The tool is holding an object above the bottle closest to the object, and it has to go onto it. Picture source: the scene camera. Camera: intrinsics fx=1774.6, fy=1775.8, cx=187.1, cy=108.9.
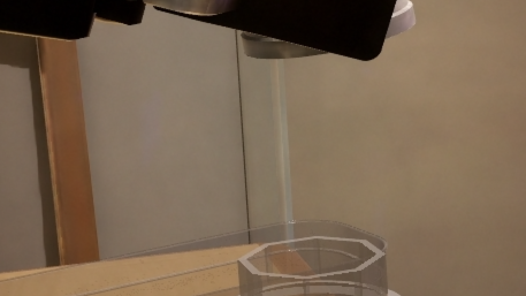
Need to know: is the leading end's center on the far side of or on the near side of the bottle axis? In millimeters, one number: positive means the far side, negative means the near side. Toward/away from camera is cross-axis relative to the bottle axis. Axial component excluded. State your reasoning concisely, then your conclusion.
Leading end at (329, 37), bottle at (310, 255)
Gap along the axis ≈ 35.5 mm
Pushed straight on, it lands at (340, 238)
Its miss has a component of 16.2 px to the far side
Scale that way ≈ 1.6 px/mm
Offset = 16.2 / 1.6 = 10.1 mm
Answer: 10.1

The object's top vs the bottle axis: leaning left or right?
left

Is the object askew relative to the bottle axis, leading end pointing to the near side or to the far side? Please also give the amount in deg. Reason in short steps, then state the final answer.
If it were straight, the object would be seen about 81° from end-on
It's seen about 79° from end-on
Its top leans 81 - 79 = 2° to the near side, so its leading end points to the far side
Answer: far side, 2 degrees

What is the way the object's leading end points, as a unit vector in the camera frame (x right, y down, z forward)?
[0.22, 0.95, 0.21]

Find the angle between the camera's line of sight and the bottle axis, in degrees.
74 degrees

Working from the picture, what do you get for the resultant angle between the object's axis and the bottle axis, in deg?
8 degrees
